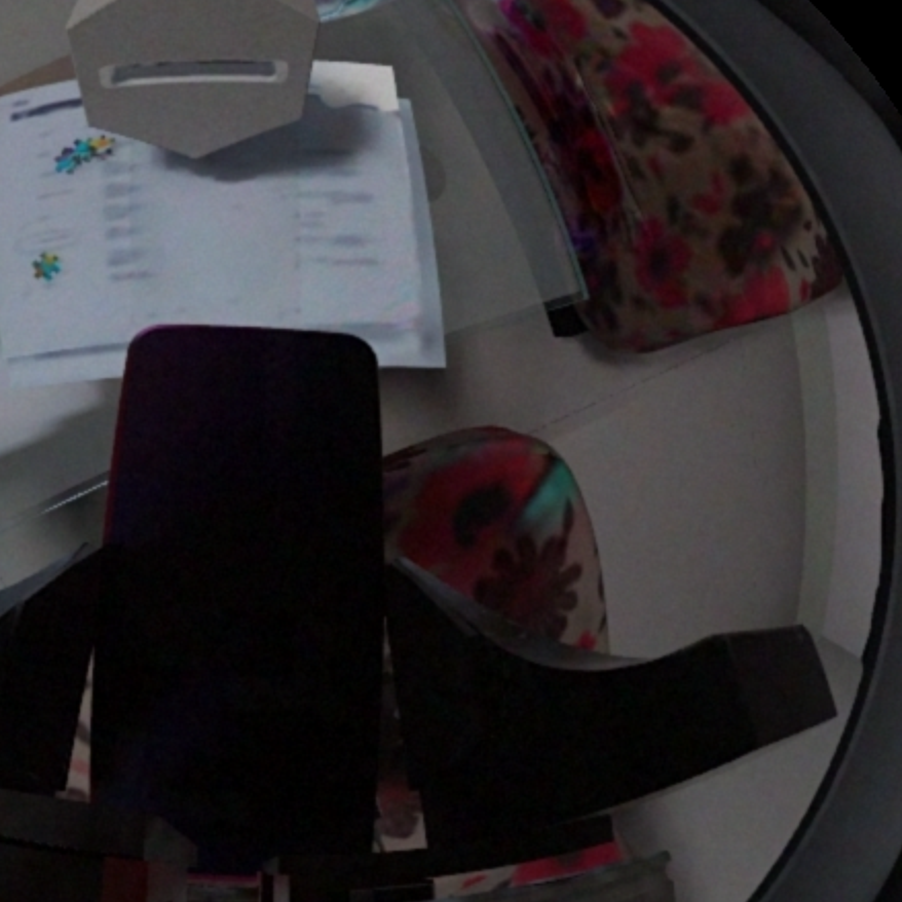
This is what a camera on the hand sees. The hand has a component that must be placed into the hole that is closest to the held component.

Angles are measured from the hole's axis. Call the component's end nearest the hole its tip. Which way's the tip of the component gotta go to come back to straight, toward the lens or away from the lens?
Toward

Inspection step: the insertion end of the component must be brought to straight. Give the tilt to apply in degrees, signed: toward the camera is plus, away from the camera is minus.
5°

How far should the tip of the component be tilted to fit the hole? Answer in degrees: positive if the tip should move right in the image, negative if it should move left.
-5°

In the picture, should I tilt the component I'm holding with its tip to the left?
Yes

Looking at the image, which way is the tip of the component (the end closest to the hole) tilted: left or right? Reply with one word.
right

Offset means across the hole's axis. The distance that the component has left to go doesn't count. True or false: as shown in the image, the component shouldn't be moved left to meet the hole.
False

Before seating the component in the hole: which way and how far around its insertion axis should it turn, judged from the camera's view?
clockwise 2°

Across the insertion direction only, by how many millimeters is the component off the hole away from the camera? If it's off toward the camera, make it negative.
-10 mm

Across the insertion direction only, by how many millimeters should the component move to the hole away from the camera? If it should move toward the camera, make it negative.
+10 mm

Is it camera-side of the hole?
Yes.
